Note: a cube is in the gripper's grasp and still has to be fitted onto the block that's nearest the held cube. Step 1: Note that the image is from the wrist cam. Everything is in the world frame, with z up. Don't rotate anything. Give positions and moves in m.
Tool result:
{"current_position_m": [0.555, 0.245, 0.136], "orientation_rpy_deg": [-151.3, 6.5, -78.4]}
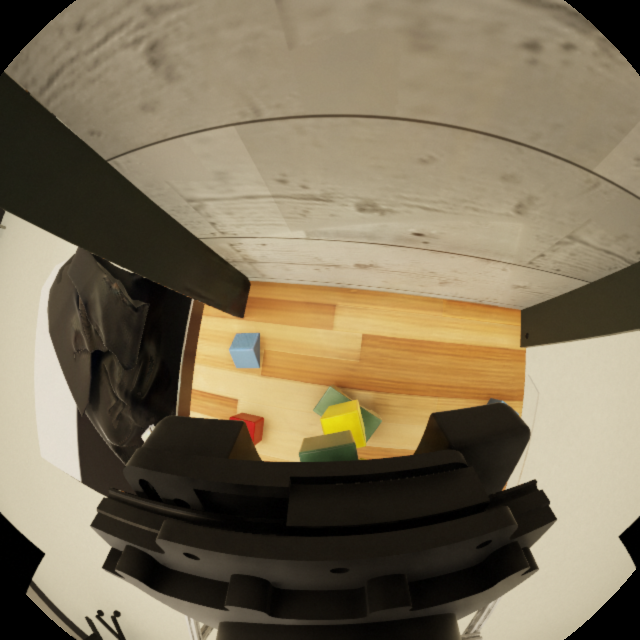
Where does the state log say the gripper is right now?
[0.555, 0.245, 0.136]

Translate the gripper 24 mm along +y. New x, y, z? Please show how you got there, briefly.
Now at [0.555, 0.245, 0.136]
Move by [0.000, 0.024, 0.000]
x: 0.555 + 0.000 = 0.555
y: 0.245 + 0.024 = 0.269
z: 0.136 + 0.000 = 0.136
Final answer: [0.555, 0.269, 0.136]

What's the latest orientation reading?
[-151.3, 6.5, -78.4]
